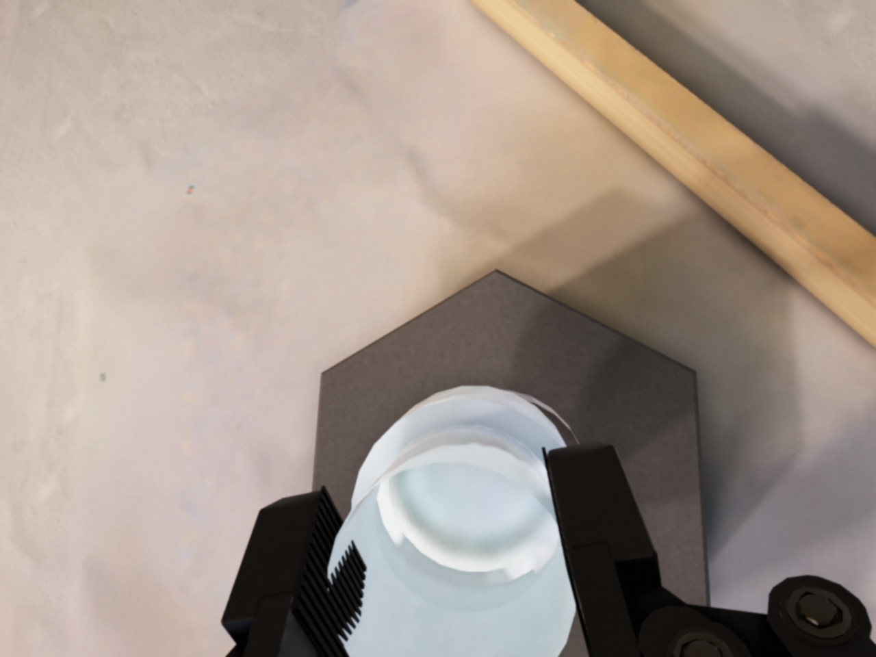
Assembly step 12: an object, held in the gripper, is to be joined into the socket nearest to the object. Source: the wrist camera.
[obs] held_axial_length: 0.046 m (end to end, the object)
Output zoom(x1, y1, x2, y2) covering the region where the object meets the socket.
zoom(380, 320, 700, 640)
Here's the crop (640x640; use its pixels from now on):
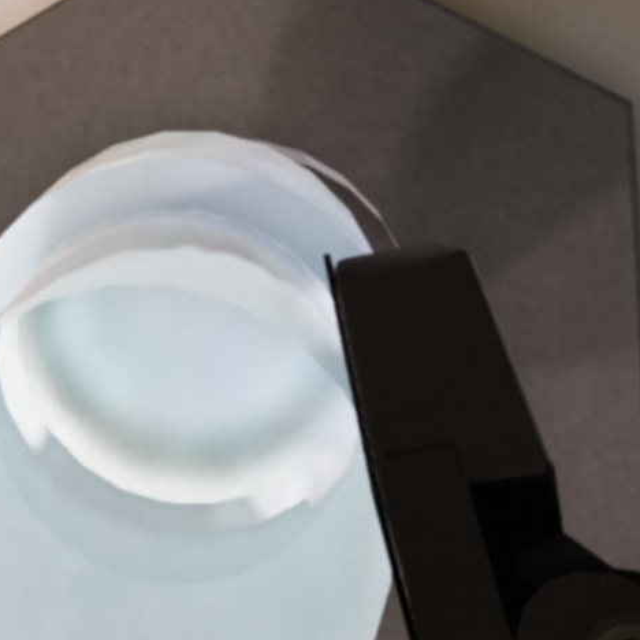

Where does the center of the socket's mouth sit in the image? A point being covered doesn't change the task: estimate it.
(226, 328)

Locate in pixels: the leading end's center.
(188, 327)

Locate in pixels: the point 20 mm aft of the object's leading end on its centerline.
(171, 399)

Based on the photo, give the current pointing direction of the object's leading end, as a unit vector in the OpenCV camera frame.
[0.13, -0.04, 0.99]

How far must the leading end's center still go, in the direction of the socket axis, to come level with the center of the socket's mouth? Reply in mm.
Can't tell exactly from nearly end-on: about 20 to 35 mm. A side view would settle it.

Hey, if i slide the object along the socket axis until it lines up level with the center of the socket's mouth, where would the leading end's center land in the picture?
(227, 325)

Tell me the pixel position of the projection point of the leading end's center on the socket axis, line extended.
(187, 330)

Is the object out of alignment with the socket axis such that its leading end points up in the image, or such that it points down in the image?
up

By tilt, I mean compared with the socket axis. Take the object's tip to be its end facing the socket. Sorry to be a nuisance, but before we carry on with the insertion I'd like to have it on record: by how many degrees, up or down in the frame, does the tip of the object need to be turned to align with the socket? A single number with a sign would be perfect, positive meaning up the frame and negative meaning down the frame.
-16°
